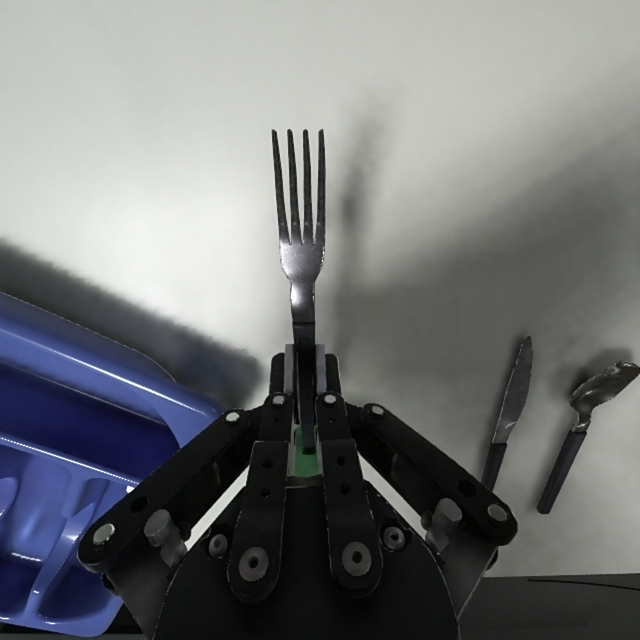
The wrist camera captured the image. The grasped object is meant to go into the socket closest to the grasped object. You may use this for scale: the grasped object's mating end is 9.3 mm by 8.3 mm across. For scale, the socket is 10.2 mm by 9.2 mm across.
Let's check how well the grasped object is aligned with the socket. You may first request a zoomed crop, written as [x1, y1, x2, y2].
[260, 390, 360, 490]
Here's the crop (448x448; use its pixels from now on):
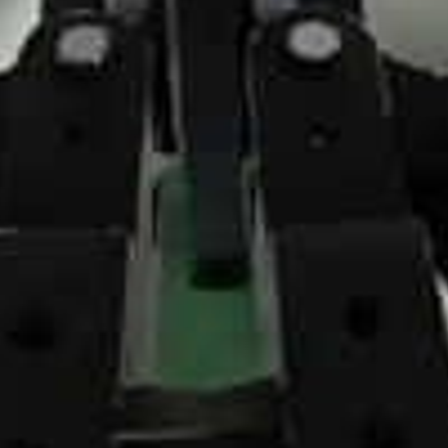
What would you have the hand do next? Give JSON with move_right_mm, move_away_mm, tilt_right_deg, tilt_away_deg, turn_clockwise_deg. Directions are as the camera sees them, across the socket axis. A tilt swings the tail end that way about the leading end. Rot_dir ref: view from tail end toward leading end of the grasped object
{"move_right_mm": -0.2, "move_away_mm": -3.4, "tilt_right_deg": 0, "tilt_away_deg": 12, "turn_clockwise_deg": 1}
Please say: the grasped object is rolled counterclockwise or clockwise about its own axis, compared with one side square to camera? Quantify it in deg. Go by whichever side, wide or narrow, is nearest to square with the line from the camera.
clockwise, 3°
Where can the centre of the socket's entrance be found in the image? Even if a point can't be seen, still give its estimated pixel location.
(217, 267)
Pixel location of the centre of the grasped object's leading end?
(217, 242)
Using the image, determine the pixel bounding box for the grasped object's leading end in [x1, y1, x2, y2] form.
[190, 221, 244, 263]
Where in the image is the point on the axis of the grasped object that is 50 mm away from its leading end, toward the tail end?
(210, 43)
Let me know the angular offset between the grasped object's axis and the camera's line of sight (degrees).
32°
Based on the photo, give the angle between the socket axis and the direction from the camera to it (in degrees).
42°
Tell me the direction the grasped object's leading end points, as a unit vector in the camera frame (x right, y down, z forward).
[0.00, 0.81, 0.59]
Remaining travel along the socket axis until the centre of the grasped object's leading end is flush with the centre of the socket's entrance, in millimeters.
1.9 mm
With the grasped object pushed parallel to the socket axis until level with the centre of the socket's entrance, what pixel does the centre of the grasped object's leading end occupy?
(217, 250)
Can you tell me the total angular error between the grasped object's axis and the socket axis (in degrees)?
12°
